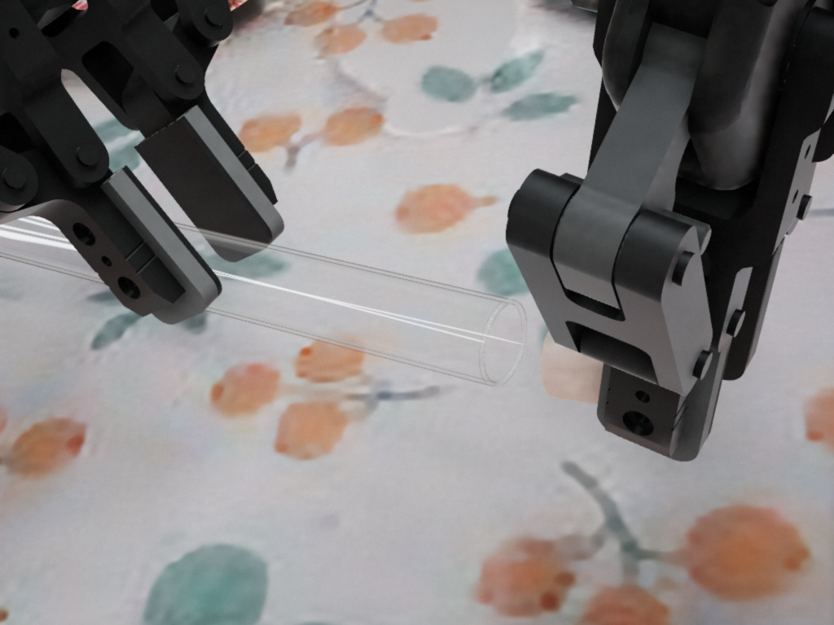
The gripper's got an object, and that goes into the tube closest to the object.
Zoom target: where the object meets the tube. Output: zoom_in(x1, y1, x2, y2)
zoom_in(480, 280, 640, 440)
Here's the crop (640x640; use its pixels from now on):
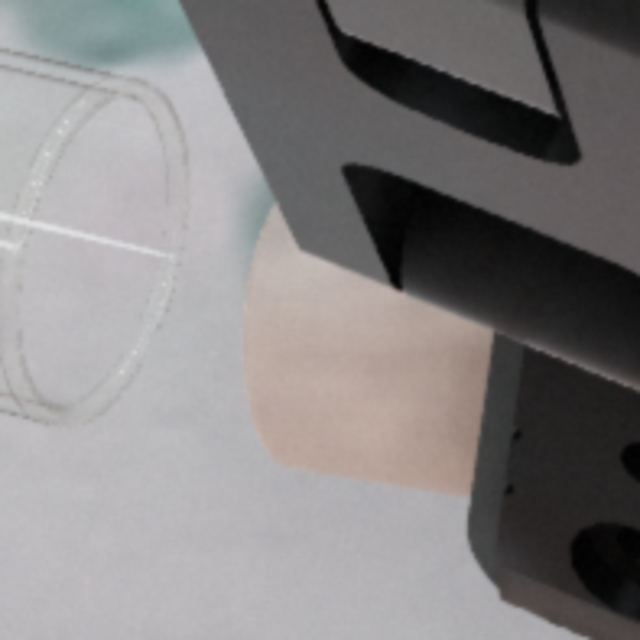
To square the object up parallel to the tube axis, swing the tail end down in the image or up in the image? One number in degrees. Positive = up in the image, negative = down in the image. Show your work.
Leading end at (296, 320)
10 mm back along its center line: (472, 334)
If it were straight, that would be at (464, 361)
The difference has a component of 29.0 px up in the image
At about 18.97 px/mm, that's 29.0 / 18.97 = 1.5 mm
Its tail end leans asin(1.5 / 10) = 9° that way, so its leading end points down in the image
Final answer: -9
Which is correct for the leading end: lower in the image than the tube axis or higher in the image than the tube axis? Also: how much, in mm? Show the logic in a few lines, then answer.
Leading end at (296, 320), tube at (104, 254)
Gap along the axis ≈ 11.7 mm
Pushed straight in, it lands at (106, 273)
Its miss has a component of 17.6 px down in the image
Scale that way ≈ 18.38 px/mm
Offset = 17.6 / 18.38 = 1.0 mm
Final answer: Lower, 1.0 mm
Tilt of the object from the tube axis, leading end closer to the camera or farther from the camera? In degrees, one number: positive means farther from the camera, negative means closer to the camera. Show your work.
If it were straight, the object would be seen about 65° from end-on
It's seen about 68° from end-on
Its tail end leans 68 - 65 = 3° farther from the camera, so its leading end points closer to the camera
Final answer: -3
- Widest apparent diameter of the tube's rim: 316 px
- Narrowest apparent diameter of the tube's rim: 142 px
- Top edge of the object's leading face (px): (310, 171)
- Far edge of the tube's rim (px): (172, 271)
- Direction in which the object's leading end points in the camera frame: [-0.89, -0.06, 0.46]
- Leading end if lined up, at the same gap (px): (294, 301)
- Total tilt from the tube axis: 9 deg
